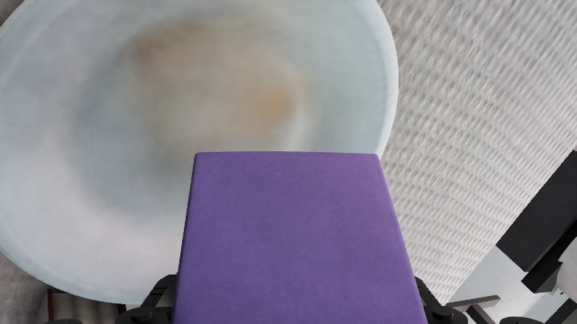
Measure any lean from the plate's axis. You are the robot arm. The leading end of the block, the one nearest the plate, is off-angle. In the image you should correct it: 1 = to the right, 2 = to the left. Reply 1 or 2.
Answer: 2

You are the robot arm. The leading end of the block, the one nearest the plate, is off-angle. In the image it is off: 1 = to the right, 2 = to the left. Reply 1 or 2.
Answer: 1

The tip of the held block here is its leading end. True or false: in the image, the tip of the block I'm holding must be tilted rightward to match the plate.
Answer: False

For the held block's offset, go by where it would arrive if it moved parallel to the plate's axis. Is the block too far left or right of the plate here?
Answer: right

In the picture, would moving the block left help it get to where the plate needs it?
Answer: Yes

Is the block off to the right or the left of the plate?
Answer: It's off to the right.

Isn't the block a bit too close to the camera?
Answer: No

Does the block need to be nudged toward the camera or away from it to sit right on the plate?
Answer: Toward it

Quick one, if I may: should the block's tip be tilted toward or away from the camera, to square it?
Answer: Away

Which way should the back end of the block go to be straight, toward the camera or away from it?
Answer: Toward the camera, by 4°.
